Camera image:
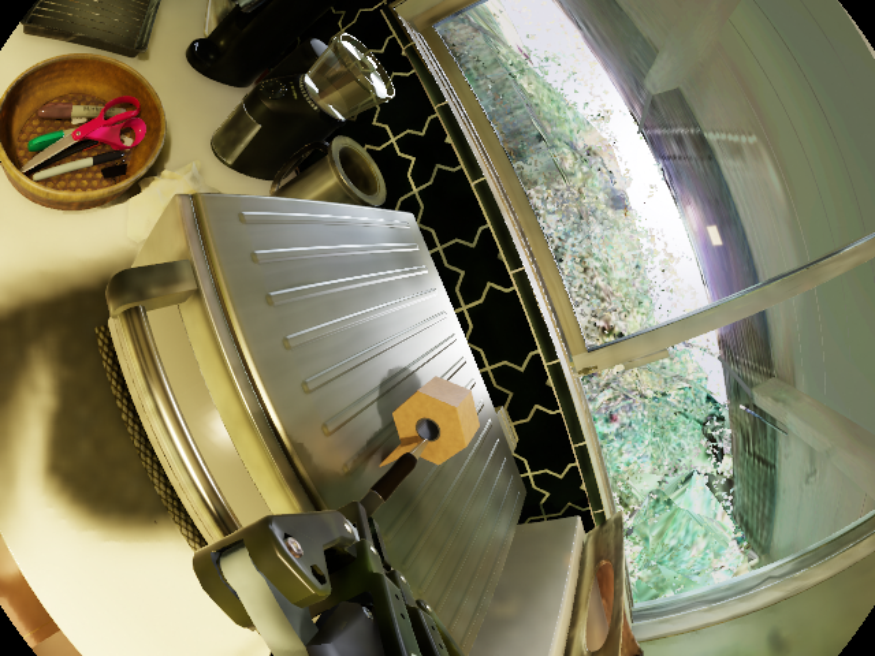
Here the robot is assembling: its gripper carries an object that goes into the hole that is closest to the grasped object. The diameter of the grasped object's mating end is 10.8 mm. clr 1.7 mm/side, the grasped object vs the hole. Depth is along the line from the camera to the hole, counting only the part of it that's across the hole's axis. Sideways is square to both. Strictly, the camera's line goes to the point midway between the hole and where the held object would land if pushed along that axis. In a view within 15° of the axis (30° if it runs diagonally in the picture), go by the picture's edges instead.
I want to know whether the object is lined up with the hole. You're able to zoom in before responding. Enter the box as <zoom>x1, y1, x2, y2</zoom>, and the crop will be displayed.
<zoom>360, 390, 500, 530</zoom>
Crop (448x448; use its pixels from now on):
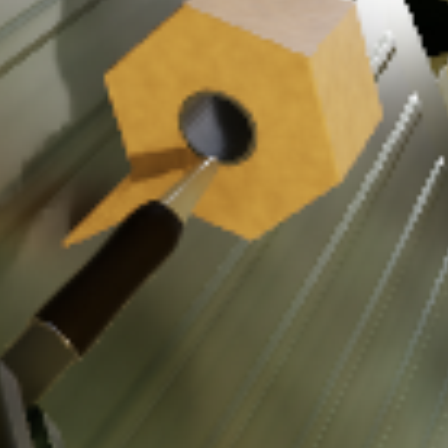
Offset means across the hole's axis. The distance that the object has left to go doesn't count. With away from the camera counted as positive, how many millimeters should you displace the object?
-3 mm
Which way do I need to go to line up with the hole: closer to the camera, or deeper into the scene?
Closer to the camera.
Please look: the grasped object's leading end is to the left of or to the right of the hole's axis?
right
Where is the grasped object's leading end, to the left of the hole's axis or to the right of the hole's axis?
right
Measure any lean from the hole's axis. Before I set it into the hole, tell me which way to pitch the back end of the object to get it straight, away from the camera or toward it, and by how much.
Toward the camera by 20°
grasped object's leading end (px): (214, 161)
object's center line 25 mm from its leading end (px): (135, 250)
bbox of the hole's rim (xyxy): [183, 95, 251, 161]
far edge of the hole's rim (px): (197, 150)
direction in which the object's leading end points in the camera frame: [0.54, -0.45, 0.71]
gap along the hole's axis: 5 mm
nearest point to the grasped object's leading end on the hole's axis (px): (206, 140)
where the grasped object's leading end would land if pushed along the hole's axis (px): (224, 149)
